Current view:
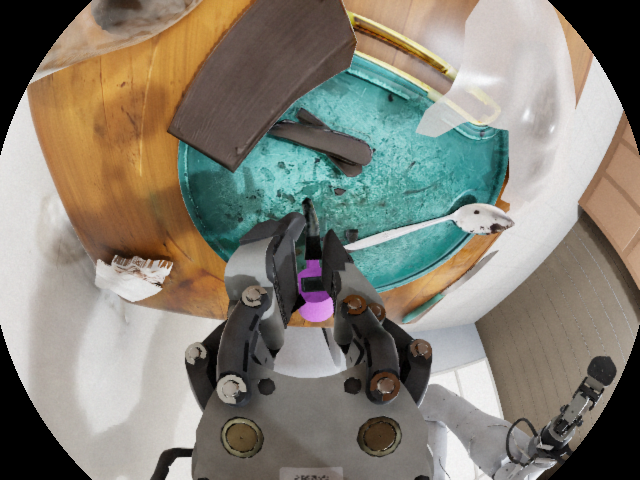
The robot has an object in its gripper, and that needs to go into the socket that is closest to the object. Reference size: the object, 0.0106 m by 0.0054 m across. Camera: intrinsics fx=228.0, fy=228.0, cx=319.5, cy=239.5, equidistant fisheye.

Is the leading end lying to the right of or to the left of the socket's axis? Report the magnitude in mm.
0 mm
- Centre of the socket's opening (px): [314, 284]
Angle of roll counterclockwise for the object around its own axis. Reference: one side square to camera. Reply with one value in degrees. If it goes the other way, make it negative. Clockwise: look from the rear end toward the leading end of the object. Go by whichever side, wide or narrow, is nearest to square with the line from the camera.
-2
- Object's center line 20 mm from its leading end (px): [310, 230]
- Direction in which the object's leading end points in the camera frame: [0.05, 0.78, 0.62]
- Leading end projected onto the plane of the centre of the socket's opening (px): [314, 283]
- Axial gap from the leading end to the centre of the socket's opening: 28 mm
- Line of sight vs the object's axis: 47°
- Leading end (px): [313, 258]
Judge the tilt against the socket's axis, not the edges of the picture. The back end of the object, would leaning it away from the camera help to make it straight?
No
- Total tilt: 7°
